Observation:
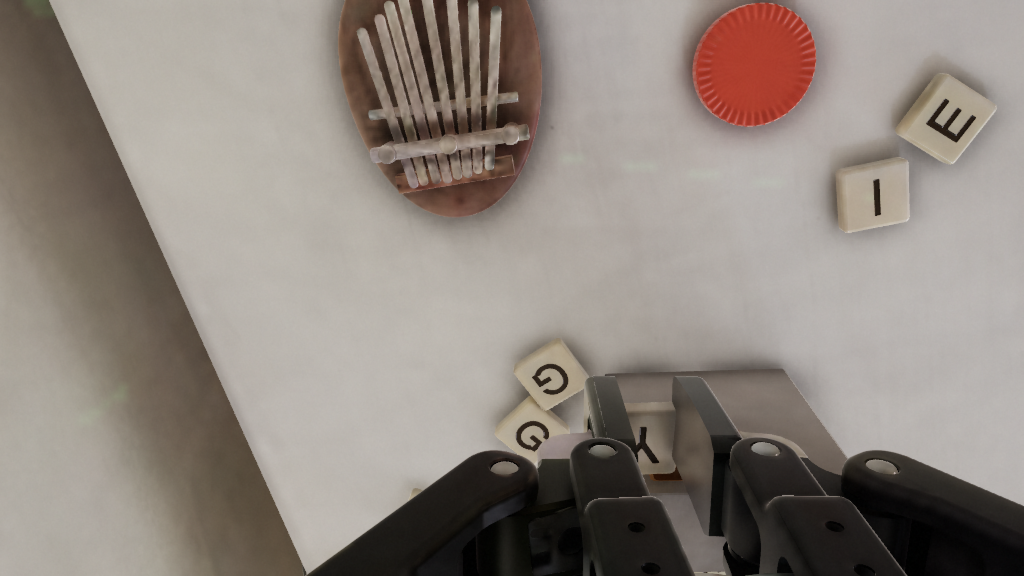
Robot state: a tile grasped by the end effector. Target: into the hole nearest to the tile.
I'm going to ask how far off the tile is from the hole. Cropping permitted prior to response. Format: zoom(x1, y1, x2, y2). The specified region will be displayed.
zoom(480, 266, 790, 576)
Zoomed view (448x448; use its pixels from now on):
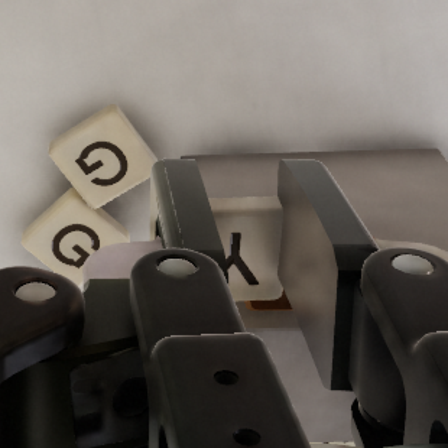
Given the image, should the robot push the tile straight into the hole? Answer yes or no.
No. Tilt the tile's rear end 3° left, pivoting on its leading end. Turn it 5° clockwise, as seen from its rear end. Move the tile 14.1 mm right and 3.5 mm farther from the camera. Then push it straight in.
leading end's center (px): [226, 295]
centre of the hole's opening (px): [307, 298]
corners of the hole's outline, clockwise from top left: [247, 290], [361, 287], [369, 307], [252, 310]
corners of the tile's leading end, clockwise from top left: [171, 289], [276, 285], [283, 302], [175, 306]
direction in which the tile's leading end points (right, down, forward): [0.01, 0.92, 0.39]
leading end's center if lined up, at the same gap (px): [307, 291]
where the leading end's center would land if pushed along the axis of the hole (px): [226, 303]
